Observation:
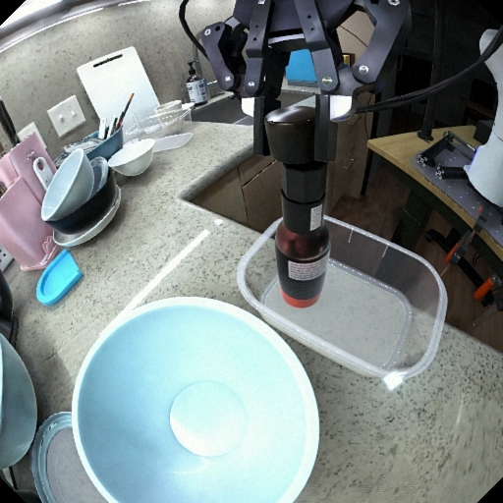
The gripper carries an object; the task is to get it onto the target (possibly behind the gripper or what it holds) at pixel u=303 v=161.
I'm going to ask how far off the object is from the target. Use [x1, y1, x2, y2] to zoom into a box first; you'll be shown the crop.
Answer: [240, 80, 350, 190]
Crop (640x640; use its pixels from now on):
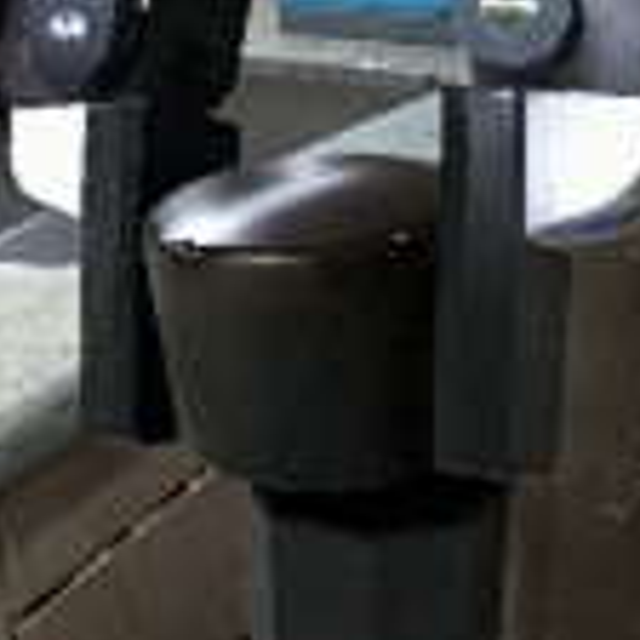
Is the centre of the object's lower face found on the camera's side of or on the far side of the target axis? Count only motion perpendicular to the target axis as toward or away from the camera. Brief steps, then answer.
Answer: Lower end at (337, 415), target at (373, 473)
Gap along the axis ≈ 3.2 mm
Pushed straight on, it lands at (338, 441)
Its miss has a component of 31.6 px away from the camera
Scale that way ≈ 4.25 px/mm
Offset = 31.6 / 4.25 = 7.4 mm
Final answer: Far side
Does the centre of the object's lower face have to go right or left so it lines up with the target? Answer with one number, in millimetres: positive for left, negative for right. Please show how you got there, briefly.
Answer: Lower end at (337, 415), target at (373, 473)
Gap along the axis ≈ 3.2 mm
Pushed straight on, it lands at (338, 441)
Its miss has a component of 34.7 px left
Scale that way ≈ 9.3 px/mm
Offset = 34.7 / 9.3 = 3.7 mm
Final answer: -3.7
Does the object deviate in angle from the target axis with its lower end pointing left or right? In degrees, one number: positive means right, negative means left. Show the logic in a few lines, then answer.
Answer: Lower end at (337, 415)
20 mm back along its center line: (313, 246)
If it were straight, that would be at (331, 244)
The difference has a component of 18.2 px left
At about 9.92 px/mm, that's 18.2 / 9.92 = 1.8 mm
Its upper end leans asin(1.8 / 20) = 5° that way, so its lower end points right
Final answer: 5
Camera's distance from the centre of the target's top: 14.6 cm
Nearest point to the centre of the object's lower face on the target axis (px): (373, 446)
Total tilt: 5 deg
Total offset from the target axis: 8.3 mm
